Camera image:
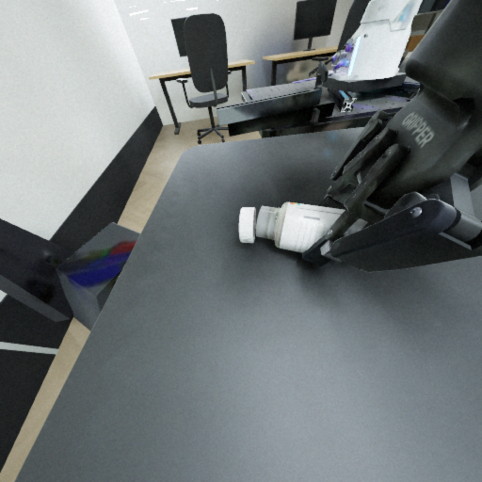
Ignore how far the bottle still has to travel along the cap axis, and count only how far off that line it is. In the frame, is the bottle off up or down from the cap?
up
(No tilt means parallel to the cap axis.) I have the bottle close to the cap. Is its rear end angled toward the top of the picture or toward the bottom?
Bottom
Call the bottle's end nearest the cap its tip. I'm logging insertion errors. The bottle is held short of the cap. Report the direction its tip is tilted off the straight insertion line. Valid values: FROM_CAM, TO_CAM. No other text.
FROM_CAM
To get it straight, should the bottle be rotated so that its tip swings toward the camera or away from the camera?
Toward the camera
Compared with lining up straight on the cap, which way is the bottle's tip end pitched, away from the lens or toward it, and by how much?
Away from the lens, 7°
